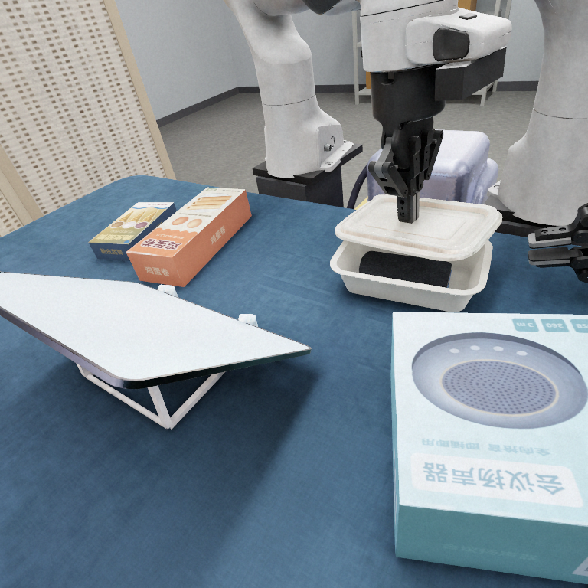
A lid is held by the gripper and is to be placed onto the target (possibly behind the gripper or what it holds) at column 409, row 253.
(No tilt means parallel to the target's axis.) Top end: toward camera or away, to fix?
toward

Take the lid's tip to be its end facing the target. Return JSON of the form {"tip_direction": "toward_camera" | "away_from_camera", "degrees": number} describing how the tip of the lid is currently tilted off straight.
{"tip_direction": "toward_camera", "degrees": 2.3}

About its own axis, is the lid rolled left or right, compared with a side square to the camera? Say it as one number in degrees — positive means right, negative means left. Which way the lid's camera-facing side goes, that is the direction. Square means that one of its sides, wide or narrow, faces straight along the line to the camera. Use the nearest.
-29.6

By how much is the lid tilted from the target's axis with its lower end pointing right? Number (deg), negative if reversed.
5.0

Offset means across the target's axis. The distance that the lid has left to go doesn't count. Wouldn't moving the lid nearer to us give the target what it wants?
Yes

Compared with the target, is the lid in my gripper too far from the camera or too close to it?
It's too far from the camera.

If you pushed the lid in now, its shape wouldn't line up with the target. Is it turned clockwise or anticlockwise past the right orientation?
It's turned clockwise past it.

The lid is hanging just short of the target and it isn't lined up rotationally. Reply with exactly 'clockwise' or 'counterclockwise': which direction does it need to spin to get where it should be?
counterclockwise
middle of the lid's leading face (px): (413,224)
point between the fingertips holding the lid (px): (408,215)
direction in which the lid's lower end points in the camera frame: [0.21, 0.80, 0.57]
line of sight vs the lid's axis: 62.7°
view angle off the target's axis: 56.2°
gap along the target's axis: 0.0251 m
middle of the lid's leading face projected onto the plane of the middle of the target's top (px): (412,241)
